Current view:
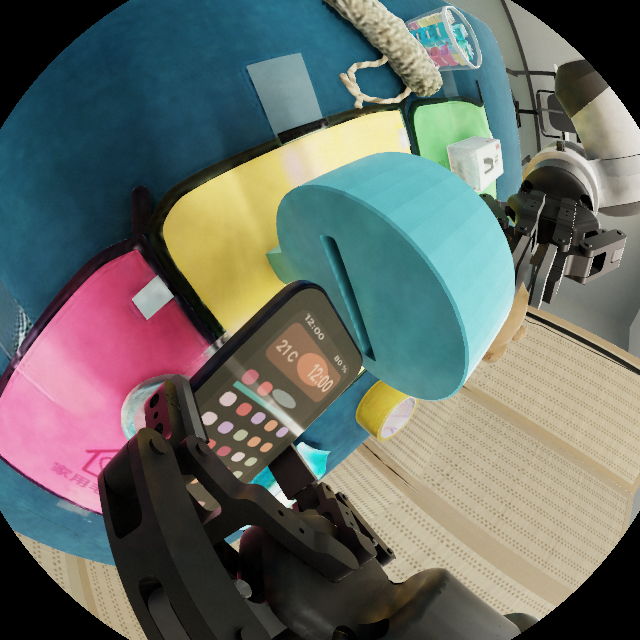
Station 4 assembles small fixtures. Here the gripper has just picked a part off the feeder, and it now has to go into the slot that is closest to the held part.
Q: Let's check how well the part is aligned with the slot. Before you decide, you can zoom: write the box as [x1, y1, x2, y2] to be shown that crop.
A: [150, 200, 460, 510]
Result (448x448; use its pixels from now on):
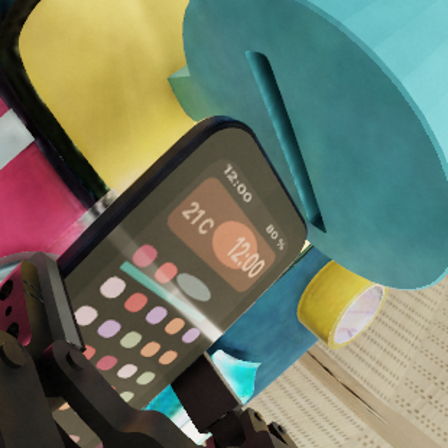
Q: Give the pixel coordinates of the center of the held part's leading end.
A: x=278, y=179
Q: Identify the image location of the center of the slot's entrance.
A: x=293, y=157
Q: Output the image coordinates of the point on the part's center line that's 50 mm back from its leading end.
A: x=186, y=273
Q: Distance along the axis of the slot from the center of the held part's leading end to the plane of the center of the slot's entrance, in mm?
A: 5.8 mm
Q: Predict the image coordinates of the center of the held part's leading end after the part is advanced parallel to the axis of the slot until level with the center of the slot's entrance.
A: x=289, y=170
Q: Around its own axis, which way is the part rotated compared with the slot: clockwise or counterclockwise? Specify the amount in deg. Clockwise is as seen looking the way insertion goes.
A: clockwise, 1°
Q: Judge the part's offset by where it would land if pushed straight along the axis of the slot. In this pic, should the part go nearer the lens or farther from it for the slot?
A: Nearer
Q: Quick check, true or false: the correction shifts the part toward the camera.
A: True
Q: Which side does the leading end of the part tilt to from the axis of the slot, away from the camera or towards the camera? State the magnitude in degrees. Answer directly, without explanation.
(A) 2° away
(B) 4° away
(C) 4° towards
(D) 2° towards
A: C
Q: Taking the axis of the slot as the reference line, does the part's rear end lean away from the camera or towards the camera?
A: away
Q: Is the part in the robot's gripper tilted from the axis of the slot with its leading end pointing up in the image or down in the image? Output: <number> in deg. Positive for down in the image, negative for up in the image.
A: -6
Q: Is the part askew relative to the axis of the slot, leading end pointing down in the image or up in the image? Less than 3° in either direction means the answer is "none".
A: up
